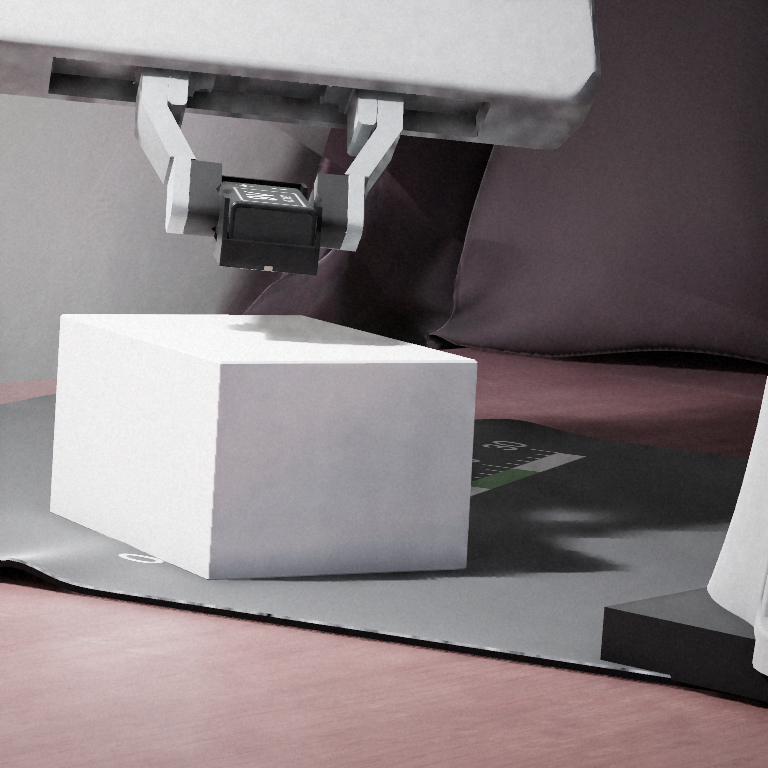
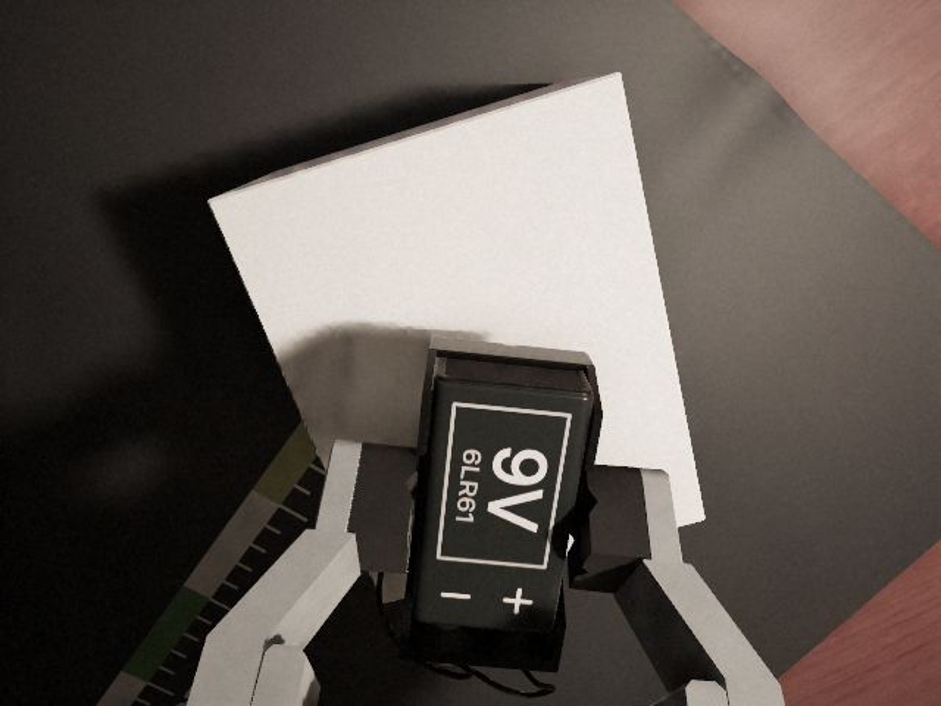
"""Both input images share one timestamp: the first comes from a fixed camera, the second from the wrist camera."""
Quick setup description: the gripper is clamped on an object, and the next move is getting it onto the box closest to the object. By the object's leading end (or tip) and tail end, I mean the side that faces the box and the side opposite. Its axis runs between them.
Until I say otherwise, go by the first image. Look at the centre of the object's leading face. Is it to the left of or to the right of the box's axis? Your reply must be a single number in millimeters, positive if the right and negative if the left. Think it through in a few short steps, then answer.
Leading end at (259, 256), box at (263, 336)
Gap along the axis ≈ 22.6 mm
Pushed straight on, it lands at (254, 331)
Its miss has a component of 9.6 px to the left
Scale that way ≈ 3.34 px/mm
Offset = 9.6 / 3.34 = 2.9 mm
Final answer: -2.9
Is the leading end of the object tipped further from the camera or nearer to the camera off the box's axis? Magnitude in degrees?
further, 3°
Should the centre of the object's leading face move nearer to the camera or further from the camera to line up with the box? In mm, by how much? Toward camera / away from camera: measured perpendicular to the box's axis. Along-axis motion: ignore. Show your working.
The first image: leading end at (259, 256), box at (263, 336)
The second image: leading end at (492, 476), box at (483, 378)
Let g be the gap along the axis, d the offset away from the first image's camera, and s the offset to the right in the first image
s ≈ -2.9 mm
In the first image it looks 23.7 mm out along the axis: 0.99 g + 0.11 d = 23.7
In the second image it looks 19.2 mm out along the axis: 0.4 g + 0.86 d - 0.31 s = 19.2
Solving: g = 22.8 mm, d = 10.7 mm
Final answer: nearer, 10.7 mm
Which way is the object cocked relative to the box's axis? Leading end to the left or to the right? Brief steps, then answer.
Leading end at (259, 256)
20 mm back along its center line: (266, 191)
If it were straight, that would be at (263, 190)
The difference has a component of 3.1 px to the right
At about 3.34 px/mm, that's 3.1 / 3.34 = 0.9 mm
Its tail end leans asin(0.9 / 20) = 3° that way, so its leading end points to the left
Final answer: left
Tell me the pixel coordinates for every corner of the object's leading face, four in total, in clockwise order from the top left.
(204, 238), (297, 247), (316, 276), (219, 266)
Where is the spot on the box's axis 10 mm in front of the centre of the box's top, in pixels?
(266, 303)
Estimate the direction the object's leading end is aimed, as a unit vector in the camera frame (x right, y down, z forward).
[-0.12, 0.98, 0.18]
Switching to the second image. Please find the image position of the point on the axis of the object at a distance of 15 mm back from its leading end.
(494, 517)
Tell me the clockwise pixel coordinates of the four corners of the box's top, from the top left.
(203, 199), (622, 68), (708, 522), (381, 607)
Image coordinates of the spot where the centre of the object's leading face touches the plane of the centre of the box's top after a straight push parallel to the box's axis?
(485, 423)
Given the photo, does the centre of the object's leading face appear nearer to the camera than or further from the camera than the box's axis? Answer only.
further
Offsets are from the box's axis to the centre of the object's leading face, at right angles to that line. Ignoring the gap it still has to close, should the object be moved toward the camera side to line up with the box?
Yes
